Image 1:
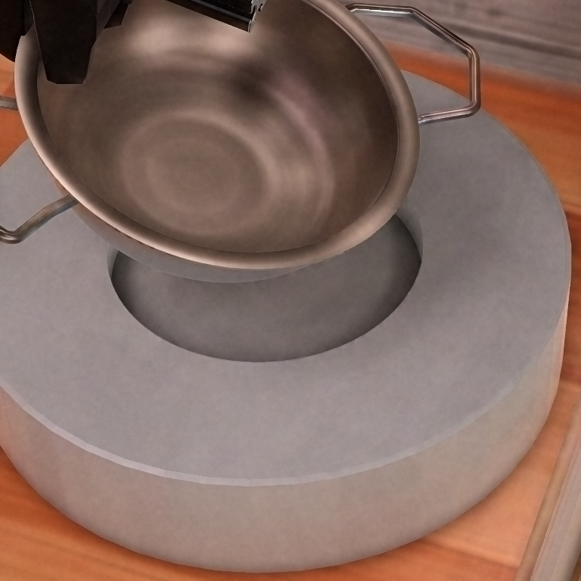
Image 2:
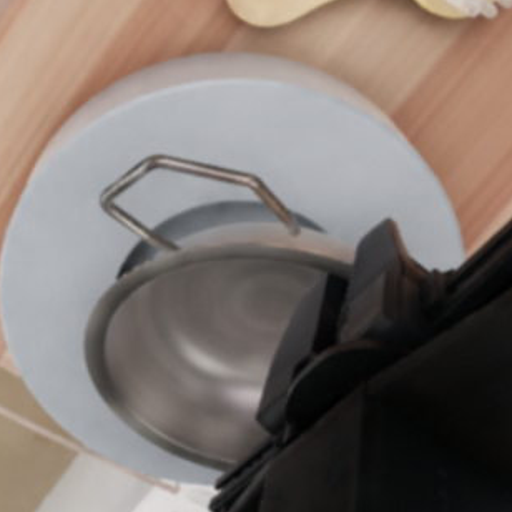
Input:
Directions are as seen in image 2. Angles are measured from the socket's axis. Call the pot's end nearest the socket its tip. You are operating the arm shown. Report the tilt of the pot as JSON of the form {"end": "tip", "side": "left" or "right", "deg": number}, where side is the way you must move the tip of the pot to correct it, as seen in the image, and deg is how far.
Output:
{"end": "tip", "side": "left", "deg": 14}
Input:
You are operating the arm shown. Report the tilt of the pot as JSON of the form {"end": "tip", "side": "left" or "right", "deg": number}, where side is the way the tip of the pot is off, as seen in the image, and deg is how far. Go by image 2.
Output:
{"end": "tip", "side": "right", "deg": 14}
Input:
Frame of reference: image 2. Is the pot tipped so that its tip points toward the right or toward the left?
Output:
Its tip points toward the right.
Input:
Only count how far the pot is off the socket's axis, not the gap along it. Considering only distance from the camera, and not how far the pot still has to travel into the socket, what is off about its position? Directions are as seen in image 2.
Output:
It is too close to the camera
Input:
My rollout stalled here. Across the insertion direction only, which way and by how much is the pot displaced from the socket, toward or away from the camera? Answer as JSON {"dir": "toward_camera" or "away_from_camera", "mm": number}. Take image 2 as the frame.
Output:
{"dir": "toward_camera", "mm": 12.8}
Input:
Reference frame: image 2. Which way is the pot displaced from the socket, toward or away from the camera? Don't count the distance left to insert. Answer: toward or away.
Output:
toward
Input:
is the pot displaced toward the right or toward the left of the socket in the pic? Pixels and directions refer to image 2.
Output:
toward the right
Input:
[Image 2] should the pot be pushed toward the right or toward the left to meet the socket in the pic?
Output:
toward the left
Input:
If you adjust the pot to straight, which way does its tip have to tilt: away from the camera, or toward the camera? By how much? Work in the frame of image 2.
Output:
Away from the camera, 13 degrees
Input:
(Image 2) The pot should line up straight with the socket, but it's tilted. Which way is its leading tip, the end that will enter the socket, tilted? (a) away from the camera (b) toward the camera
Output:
b
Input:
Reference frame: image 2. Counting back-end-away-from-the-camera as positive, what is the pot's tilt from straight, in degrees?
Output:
13 degrees
